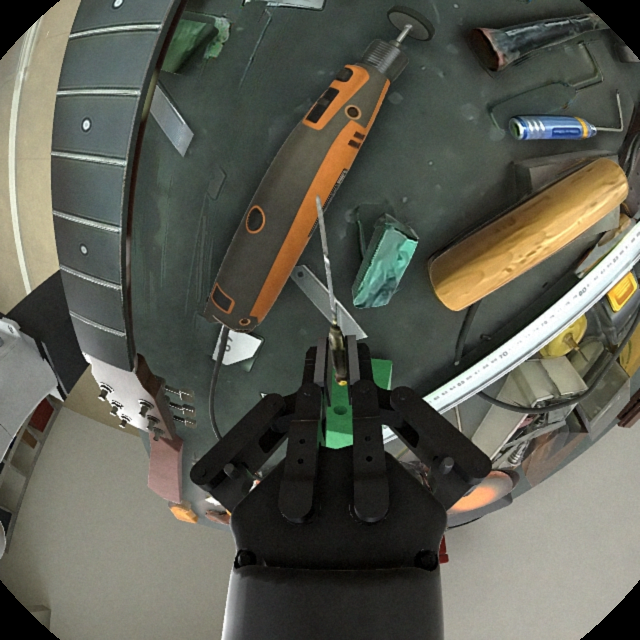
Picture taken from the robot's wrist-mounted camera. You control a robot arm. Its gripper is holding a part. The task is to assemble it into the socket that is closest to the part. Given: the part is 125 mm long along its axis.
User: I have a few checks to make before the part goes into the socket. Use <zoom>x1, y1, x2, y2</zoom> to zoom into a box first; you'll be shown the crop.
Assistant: <zoom>290, 330, 390, 430</zoom>
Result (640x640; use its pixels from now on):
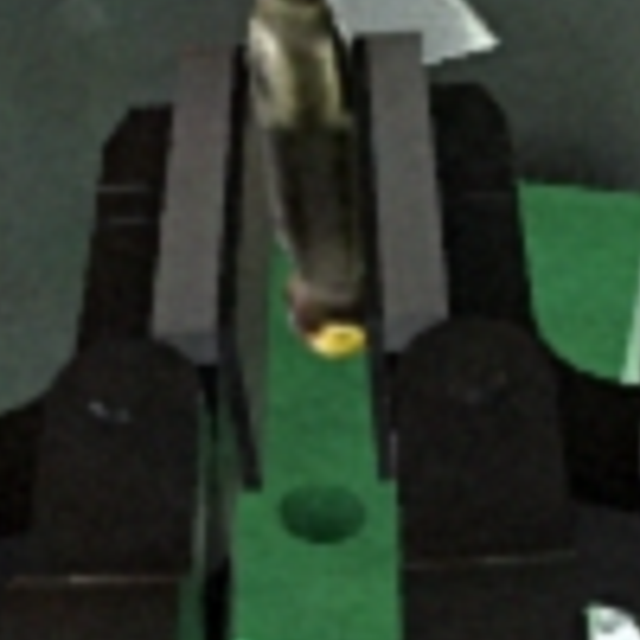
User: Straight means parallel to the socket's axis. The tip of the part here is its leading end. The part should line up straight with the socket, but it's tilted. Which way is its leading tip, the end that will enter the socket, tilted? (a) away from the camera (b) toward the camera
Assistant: a
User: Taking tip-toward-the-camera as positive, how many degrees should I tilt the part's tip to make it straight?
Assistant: 4 degrees
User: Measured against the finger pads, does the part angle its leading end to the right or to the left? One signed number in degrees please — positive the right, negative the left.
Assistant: 0
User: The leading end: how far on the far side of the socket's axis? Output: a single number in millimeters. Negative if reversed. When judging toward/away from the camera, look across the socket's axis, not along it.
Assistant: 0
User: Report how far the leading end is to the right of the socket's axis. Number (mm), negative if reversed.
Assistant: 3
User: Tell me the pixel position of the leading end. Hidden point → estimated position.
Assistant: x=334, y=333
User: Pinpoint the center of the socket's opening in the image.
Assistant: x=321, y=512
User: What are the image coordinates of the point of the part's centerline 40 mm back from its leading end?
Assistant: x=300, y=67
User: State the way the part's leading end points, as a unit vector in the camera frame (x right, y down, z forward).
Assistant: [0.13, 0.76, 0.64]
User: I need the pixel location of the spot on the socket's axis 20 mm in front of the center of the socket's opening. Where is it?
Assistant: x=309, y=408
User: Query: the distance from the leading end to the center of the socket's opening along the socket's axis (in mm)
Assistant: 32 mm
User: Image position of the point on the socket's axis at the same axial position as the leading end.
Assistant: x=301, y=336
